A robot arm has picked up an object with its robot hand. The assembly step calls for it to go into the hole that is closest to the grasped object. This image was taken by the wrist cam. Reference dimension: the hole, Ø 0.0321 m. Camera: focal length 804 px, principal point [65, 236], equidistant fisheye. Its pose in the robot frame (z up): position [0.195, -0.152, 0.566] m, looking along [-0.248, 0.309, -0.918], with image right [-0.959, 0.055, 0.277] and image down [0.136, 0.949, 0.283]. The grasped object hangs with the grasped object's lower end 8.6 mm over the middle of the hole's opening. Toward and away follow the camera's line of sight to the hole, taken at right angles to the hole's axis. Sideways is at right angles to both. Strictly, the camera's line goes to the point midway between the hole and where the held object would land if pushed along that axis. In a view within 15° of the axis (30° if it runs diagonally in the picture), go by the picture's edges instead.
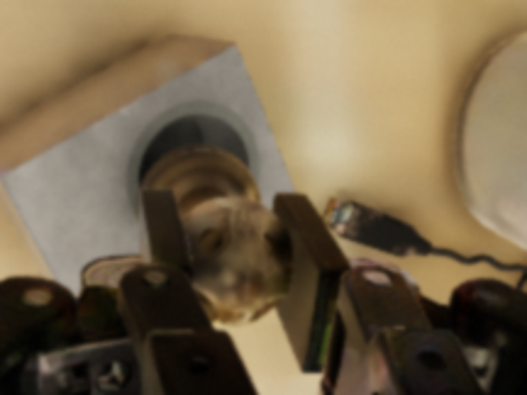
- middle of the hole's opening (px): [195, 175]
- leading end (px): [197, 205]
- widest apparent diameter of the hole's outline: 123 px
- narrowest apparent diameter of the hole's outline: 107 px
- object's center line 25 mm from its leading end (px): [213, 233]
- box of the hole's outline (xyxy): [139, 114, 249, 234]
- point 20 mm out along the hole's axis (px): [230, 193]
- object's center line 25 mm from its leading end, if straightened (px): [244, 233]
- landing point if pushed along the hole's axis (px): [183, 197]
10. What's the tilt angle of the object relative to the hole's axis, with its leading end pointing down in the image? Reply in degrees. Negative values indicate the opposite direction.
-8
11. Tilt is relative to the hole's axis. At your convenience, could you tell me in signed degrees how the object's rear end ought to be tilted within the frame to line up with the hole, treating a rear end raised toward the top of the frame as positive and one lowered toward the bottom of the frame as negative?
+8°
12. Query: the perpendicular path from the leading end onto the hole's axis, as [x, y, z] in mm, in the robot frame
[-3.5, -5.7, 0.0]
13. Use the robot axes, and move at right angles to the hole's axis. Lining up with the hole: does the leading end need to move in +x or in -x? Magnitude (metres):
-x, 0.0035 m
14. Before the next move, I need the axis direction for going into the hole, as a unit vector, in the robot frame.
[0.00, 0.00, -1.00]
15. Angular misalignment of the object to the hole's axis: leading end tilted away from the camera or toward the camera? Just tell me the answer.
away
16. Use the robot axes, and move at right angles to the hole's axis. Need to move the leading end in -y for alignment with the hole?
yes
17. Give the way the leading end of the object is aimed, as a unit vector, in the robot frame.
[-0.29, 0.03, -0.96]
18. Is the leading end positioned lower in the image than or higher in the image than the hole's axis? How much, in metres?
lower, 0.0067 m
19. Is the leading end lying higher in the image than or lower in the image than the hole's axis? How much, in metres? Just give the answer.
lower, 0.0067 m
